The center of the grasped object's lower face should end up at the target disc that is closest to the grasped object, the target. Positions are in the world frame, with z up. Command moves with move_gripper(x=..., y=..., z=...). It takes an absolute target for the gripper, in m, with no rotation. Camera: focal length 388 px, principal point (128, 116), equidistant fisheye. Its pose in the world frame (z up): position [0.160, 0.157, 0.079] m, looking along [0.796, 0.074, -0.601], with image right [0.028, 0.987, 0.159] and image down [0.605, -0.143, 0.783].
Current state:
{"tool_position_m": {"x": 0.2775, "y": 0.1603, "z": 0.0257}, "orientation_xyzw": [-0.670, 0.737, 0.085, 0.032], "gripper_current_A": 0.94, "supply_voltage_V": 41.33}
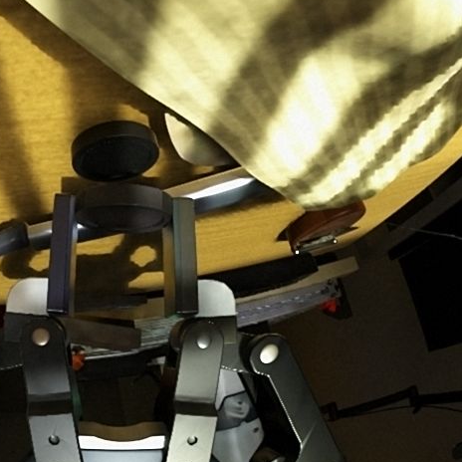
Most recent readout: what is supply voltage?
41.33 V
